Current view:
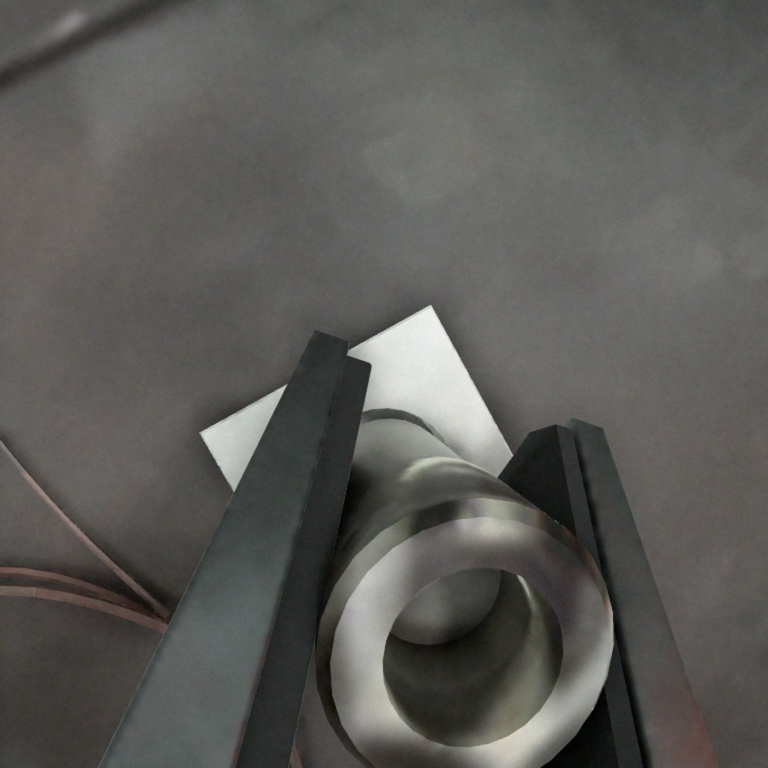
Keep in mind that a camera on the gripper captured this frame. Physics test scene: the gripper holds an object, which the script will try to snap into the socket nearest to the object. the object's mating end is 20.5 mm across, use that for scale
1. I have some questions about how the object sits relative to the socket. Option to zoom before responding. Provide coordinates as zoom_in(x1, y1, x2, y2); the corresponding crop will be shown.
zoom_in(150, 310, 520, 680)
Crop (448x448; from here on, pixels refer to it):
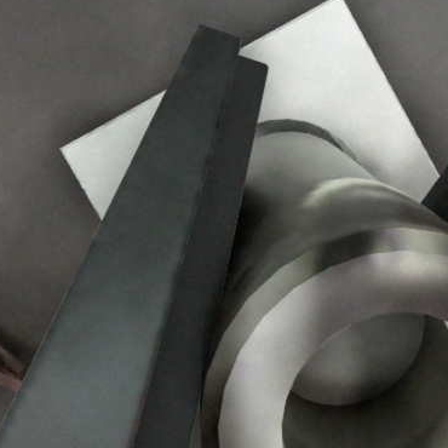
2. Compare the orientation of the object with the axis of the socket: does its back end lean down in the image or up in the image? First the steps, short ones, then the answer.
Leading end at [288, 209]
30 mm back along its center line: [342, 310]
If it were straight, that would be at [324, 290]
The difference has a component of 21.4 px down in the image
At about 12.5 px/mm, that's 21.4 / 12.5 = 1.7 mm
Its back end leans asin(1.7 / 30) = 3° that way, so its leading end points up in the image
=> Down
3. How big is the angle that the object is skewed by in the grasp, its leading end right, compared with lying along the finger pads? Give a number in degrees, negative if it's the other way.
0
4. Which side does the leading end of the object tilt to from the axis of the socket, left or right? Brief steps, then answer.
Leading end at [288, 209]
30 mm back along its center line: [342, 310]
If it were straight, that would be at [324, 290]
The difference has a component of 18.6 px right
At about 12.43 px/mm, that's 18.6 / 12.43 = 1.5 mm
Its back end leans asin(1.5 / 30) = 3° that way, so its leading end points left
=> Left
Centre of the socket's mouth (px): [283, 207]
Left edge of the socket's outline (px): [193, 209]
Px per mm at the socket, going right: 7.6
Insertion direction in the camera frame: [-0.09, -0.01, 1.00]
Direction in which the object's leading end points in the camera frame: [-0.14, -0.07, 0.99]
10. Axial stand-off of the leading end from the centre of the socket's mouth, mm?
Hard to tell when looking along the axis: probably 0 to 5 mm. A side view would settle it.
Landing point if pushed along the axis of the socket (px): [287, 207]
